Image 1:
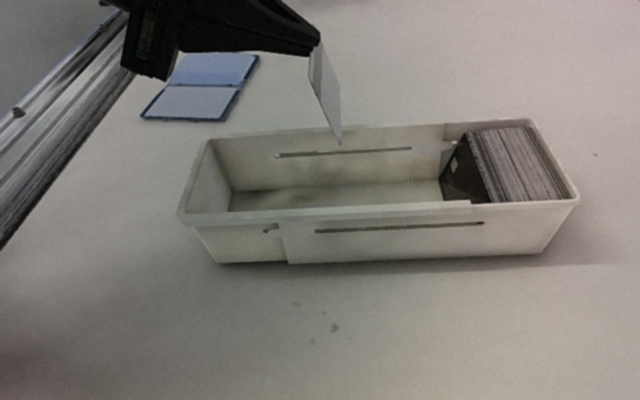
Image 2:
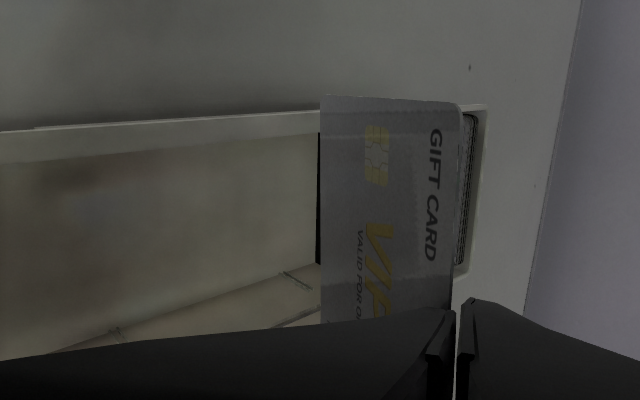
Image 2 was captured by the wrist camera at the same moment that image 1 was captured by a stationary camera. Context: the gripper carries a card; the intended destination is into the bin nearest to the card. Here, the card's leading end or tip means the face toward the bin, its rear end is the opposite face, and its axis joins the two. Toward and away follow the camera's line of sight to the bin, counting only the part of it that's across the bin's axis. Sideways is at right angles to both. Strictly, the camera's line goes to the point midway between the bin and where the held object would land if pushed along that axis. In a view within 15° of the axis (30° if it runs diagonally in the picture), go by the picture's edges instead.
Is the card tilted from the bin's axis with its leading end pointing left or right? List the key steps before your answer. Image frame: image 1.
Leading end at [340, 113]
30 mm back along its center line: [324, 77]
If it were straight, that would be at [337, 75]
The difference has a component of 13.1 px left
At about 1.48 px/mm, that's 13.1 / 1.48 = 8.9 mm
Its rear end leans asin(8.9 / 30) = 17° that way, so its leading end points right
Answer: right
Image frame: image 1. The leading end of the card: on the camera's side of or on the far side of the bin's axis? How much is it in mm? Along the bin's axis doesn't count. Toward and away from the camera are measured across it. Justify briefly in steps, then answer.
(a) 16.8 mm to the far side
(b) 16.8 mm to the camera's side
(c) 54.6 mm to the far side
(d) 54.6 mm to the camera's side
Image 1: leading end at [340, 113], bin at [370, 164]
Image 2: leading end at [321, 248], bin at [295, 250]
Let g be the gap along the axis, d the offset away from image 1's camera, and s the offset to the right in image 1
s ≈ -20.5 mm
In image 1 it looks 36.8 mm out along the axis: 0.76 g + 0.64 d + 0.03 s = 36.8
In image 2 it looks 6.4 mm out along the axis: 0.71 g - 0.36 d + 0.61 s = 6.4
Solving: g = 35.1 mm, d = 16.8 mm
Answer: a
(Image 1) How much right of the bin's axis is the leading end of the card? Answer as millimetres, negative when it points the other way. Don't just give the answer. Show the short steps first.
Leading end at [340, 113], bin at [370, 164]
Gap along the axis ≈ 35.1 mm
Pushed straight in, it lands at [342, 152]
Its miss has a component of 26.9 px left
Scale that way ≈ 1.32 px/mm
Offset = 26.9 / 1.32 = 20.4 mm
Answer: -20.4
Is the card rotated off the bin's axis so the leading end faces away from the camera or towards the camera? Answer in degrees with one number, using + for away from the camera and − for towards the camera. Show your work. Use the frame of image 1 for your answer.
Leading end at [340, 113]
30 mm back along its center line: [324, 77]
If it were straight, that would be at [337, 75]
The difference has a component of 0.7 px away from the camera
At about 0.74 px/mm, that's 0.7 / 0.74 = 0.9 mm
Its rear end leans asin(0.9 / 30) = 2° that way, so its leading end points towards the camera
Answer: -2
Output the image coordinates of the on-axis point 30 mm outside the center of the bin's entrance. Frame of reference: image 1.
[370, 131]
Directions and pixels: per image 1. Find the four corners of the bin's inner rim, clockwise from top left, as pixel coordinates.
[210, 138], [531, 117], [580, 198], [183, 218]
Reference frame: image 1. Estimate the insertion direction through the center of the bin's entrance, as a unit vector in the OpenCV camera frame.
[0.09, 0.71, 0.70]
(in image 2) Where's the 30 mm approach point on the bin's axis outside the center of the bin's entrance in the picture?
[354, 277]
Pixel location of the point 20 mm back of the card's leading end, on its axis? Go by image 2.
[356, 272]
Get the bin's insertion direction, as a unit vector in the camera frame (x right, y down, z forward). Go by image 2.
[-0.68, -0.21, 0.70]
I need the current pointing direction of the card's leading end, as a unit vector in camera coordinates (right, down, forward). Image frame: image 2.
[-0.43, -0.22, 0.87]
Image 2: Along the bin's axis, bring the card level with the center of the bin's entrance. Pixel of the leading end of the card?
[249, 218]
